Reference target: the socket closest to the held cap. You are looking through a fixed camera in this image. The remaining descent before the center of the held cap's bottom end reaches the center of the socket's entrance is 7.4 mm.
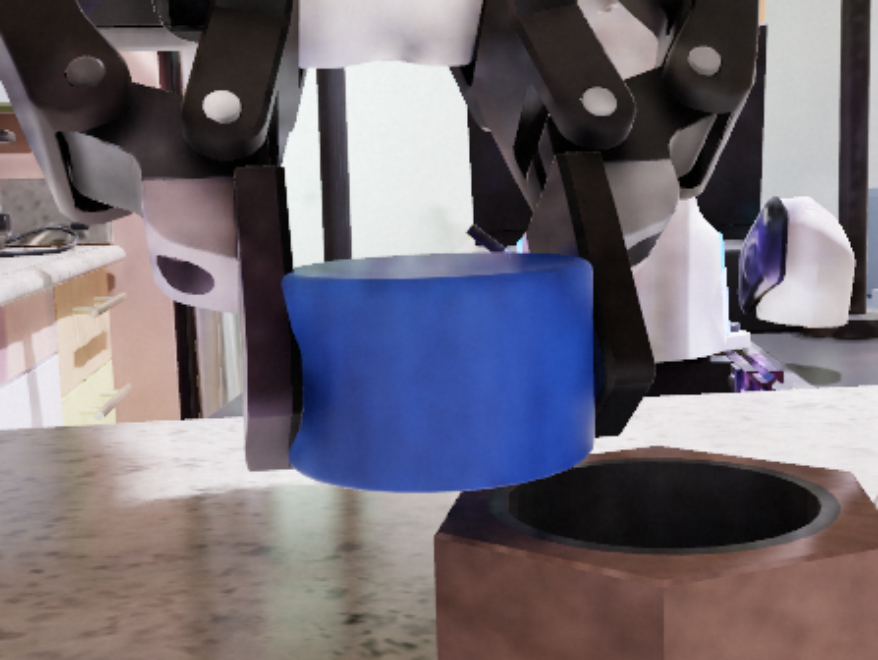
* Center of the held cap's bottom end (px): [442, 453]
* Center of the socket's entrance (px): [660, 499]
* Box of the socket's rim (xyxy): [505, 461, 821, 547]
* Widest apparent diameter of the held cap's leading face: 307 px
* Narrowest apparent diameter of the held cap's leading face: 75 px
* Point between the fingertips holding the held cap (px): [449, 433]
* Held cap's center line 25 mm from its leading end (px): [435, 272]
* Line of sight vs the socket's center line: 74°
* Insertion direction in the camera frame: [0.02, 0.99, 0.11]
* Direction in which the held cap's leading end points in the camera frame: [0.03, 0.99, 0.12]
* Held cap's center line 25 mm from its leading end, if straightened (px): [436, 272]
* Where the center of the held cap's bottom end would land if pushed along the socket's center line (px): [443, 506]
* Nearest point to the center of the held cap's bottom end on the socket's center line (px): [659, 447]
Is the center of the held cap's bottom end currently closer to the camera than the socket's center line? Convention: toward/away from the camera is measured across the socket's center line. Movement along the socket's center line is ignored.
Yes
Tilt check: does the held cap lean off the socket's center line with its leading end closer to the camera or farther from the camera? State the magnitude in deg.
Farther, 1°
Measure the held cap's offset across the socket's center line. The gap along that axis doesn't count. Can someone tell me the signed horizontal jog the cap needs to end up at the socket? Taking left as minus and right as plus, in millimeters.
+30 mm
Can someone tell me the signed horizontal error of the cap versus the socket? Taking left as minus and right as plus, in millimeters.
-30 mm
